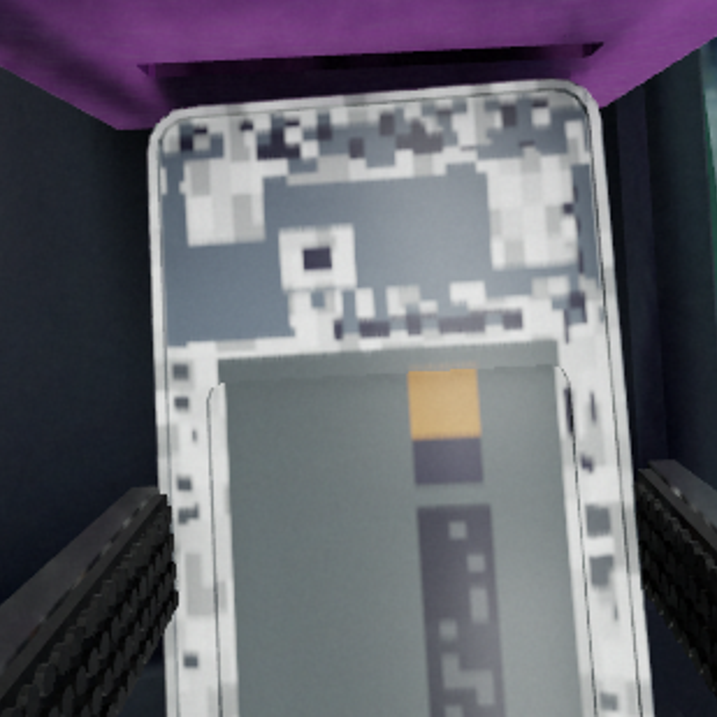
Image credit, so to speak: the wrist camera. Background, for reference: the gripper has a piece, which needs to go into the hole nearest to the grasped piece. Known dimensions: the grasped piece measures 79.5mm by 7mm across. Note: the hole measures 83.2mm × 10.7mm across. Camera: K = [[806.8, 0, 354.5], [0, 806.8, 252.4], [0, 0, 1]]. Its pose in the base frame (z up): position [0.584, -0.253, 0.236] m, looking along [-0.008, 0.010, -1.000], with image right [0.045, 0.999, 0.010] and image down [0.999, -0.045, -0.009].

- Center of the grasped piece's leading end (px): [367, 96]
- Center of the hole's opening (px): [369, 60]
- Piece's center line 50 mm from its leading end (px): [384, 378]
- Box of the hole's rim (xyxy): [134, 42, 606, 77]
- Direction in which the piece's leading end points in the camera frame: [-0.06, -0.99, 0.09]
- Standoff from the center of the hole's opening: 7.2 mm
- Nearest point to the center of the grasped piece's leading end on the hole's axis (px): [371, 99]
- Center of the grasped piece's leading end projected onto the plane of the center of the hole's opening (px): [365, 56]
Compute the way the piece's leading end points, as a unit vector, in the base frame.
[-1.00, -0.01, -0.09]
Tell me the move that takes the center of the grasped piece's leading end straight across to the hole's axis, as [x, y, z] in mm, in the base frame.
[0.0, 0.8, -3.3]
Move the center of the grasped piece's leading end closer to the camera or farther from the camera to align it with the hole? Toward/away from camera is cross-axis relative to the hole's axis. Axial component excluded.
Farther
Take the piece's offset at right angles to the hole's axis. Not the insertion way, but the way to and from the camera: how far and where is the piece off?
3.3 mm too close to the camera
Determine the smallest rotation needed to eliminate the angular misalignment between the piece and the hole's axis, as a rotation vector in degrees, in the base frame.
[0, 5, -1]
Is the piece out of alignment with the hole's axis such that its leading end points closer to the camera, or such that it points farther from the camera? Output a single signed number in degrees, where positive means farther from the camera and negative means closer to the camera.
5
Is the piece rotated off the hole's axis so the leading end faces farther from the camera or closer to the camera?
Farther
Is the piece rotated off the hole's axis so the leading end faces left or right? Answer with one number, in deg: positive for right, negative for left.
-1
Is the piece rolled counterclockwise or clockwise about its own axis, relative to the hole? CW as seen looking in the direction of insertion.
Counterclockwise
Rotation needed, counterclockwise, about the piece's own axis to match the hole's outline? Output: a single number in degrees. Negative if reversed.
-4
